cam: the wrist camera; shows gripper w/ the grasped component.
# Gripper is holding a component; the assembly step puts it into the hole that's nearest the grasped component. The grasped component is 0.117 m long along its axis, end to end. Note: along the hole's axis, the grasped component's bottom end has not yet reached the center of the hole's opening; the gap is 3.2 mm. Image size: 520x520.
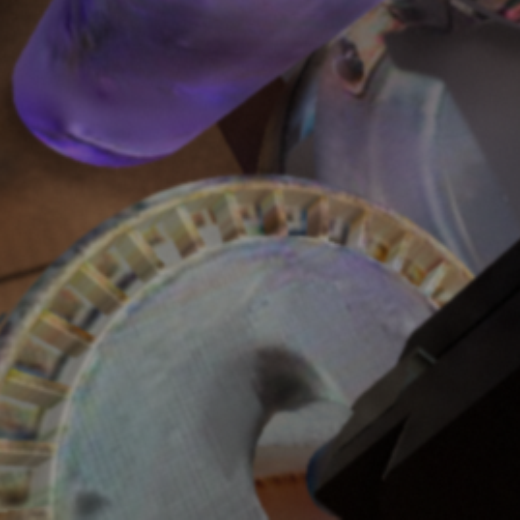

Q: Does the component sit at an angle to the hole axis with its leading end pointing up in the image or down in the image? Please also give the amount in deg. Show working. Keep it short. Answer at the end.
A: Leading end at x=337, y=480
10 mm back along its center line: x=366, y=458
If it were straight, that would be at x=366, y=462
The difference has a component of 3.4 px up in the image
At about 5.53 px/mm, that's 3.4 / 5.53 = 0.6 mm
Its tail end leans asin(0.6 / 10) = 3° that way, so its leading end points down in the image
Answer: Down, 3 degrees
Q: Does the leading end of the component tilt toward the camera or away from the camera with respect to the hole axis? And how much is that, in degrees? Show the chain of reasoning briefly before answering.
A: If it were straight, the component would be seen about 35° from end-on
It's seen about 37° from end-on
Its tail end leans 37 - 35 = 2° away from the camera, so its leading end points toward the camera
Answer: Toward, 2 degrees
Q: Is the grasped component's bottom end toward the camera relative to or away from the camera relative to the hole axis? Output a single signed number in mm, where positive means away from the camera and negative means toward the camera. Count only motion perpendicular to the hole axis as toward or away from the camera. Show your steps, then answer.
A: Leading end at x=337, y=480, hole at x=319, y=469
Gap along the axis ≈ 3.2 mm
Pushed straight in, it lands at x=328, y=485
Its miss has a component of 1.4 px away from the camera
Scale that way ≈ 4.75 px/mm
Offset = 1.4 / 4.75 = 0.3 mm
Answer: 0.3
